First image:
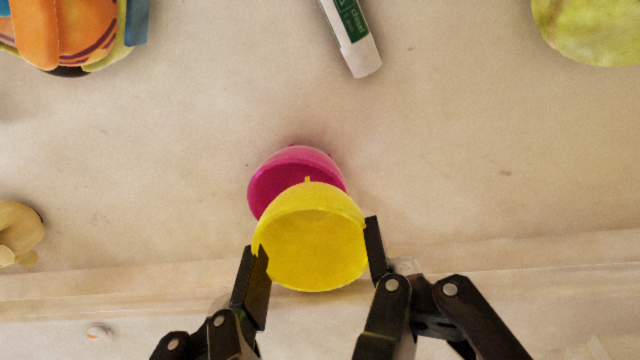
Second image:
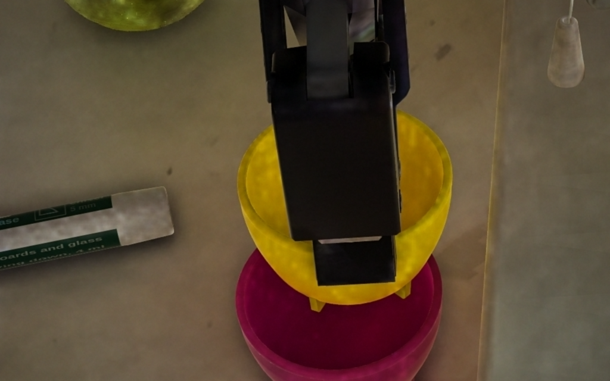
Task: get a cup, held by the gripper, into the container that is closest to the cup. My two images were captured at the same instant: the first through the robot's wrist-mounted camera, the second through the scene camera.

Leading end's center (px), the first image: (313, 208)
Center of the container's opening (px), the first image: (296, 203)
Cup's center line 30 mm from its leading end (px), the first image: (313, 246)
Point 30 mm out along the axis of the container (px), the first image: (288, 240)
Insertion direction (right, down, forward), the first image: [0.08, -0.55, 0.83]
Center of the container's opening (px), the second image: (338, 290)
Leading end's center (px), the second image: (350, 258)
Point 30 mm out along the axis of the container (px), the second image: (328, 224)
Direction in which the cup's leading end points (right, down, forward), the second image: [0.07, 0.70, 0.71]
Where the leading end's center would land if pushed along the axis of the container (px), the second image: (351, 263)
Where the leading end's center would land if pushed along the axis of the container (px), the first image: (314, 205)

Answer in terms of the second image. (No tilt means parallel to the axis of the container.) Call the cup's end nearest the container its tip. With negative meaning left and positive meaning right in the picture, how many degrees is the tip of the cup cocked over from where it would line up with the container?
-2°

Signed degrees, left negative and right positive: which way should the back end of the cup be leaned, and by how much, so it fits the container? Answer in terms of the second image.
-2°

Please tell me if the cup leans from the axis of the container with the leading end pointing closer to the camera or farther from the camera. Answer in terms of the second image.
Closer

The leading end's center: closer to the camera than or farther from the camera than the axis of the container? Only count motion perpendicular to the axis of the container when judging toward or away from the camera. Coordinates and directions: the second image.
Farther

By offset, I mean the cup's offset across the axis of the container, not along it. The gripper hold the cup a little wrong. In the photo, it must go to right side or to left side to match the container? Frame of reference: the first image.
Left side

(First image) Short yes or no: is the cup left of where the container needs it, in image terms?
No
